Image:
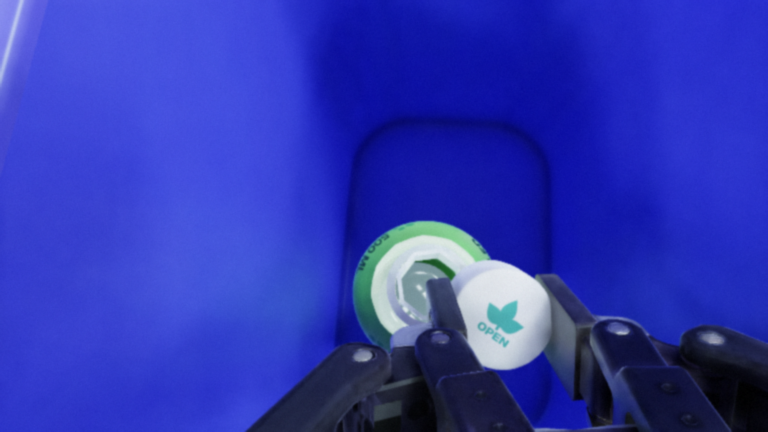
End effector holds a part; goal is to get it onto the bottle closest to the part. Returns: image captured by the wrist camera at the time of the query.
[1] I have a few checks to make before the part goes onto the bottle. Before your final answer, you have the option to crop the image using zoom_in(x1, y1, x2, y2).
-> zoom_in(380, 110, 700, 430)
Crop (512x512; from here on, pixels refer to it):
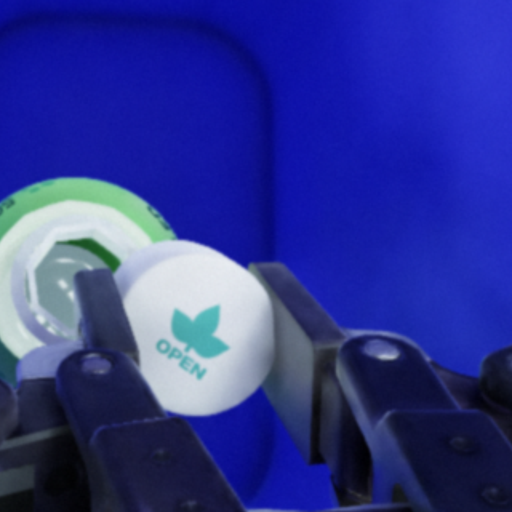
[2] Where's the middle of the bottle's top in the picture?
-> (83, 278)
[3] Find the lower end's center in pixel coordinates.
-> (175, 313)
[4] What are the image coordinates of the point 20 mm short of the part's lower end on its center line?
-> (196, 334)
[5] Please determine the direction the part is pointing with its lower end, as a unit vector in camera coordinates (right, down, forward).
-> [0.01, -0.02, 1.00]
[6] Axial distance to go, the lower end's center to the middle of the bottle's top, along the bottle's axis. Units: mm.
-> Can't tell exactly from nearly end-on: about 0 to 15 mm. A side view would settle it.
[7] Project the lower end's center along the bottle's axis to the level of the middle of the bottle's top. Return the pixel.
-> (171, 313)
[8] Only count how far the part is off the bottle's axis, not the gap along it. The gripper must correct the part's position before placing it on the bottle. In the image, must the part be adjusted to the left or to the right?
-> To the left
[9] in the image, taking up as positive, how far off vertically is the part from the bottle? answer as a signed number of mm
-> -7.5 mm
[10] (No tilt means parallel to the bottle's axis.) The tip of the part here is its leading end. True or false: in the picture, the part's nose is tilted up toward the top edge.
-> True
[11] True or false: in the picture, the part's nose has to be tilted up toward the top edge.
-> False
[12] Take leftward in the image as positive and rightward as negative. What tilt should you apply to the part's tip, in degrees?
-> -2°
